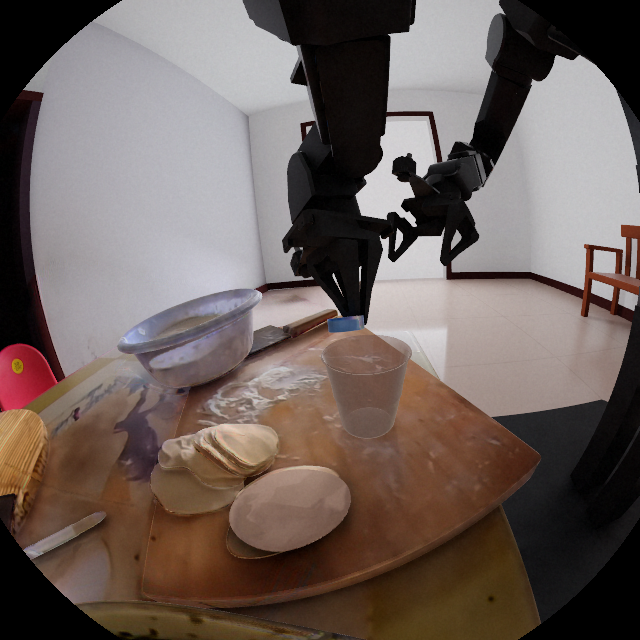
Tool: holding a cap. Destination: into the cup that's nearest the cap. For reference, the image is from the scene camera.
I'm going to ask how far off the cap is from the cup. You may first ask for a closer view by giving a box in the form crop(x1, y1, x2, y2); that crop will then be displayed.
crop(270, 270, 470, 470)
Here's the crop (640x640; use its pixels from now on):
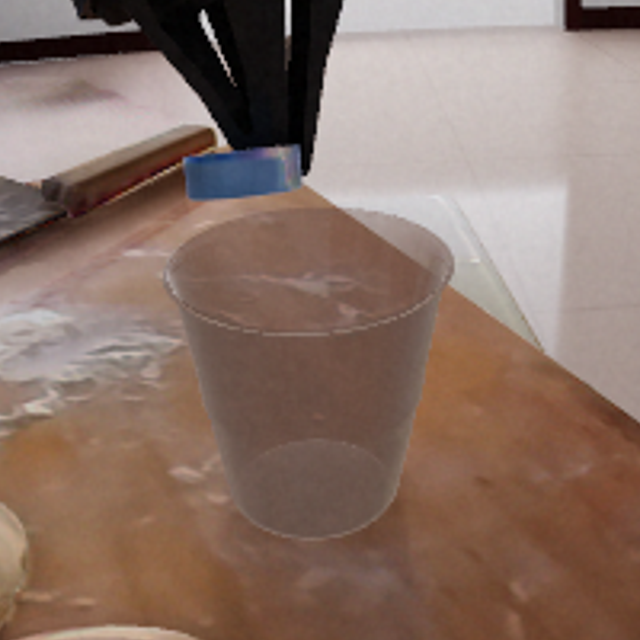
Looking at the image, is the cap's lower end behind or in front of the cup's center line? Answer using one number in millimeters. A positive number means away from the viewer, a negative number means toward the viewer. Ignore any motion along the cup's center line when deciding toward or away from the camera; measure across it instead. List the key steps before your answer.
Lower end at [245, 194], cup at [307, 260]
Gap along the axis ≈ 6.8 mm
Pushed straight in, it lands at [247, 216]
Its miss has a component of 47.3 px away from the viewer
Scale that way ≈ 1.44 px/mm
Offset = 47.3 / 1.44 = 32.8 mm
Final answer: 32.8
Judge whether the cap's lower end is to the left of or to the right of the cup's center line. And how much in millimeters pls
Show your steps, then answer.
Lower end at [245, 194], cup at [307, 260]
Gap along the axis ≈ 6.8 mm
Pushed straight in, it lands at [247, 216]
Its miss has a component of 57.6 px to the left
Scale that way ≈ 3.67 px/mm
Offset = 57.6 / 3.67 = 15.7 mm
Final answer: Left, 15.7 mm
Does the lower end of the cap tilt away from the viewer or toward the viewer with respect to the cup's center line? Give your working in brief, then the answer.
If it were straight, the cap would be seen about 70° from end-on
It's seen about 87° from end-on
Its top leans 87 - 70 = 17° away from the viewer, so its lower end points toward the viewer
Final answer: Toward
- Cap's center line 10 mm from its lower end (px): [241, 160]
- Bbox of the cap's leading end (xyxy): [188, 187, 303, 201]
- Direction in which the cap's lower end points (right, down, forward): [0.11, 0.99, 0.00]
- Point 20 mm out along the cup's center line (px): [304, 185]
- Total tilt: 17°
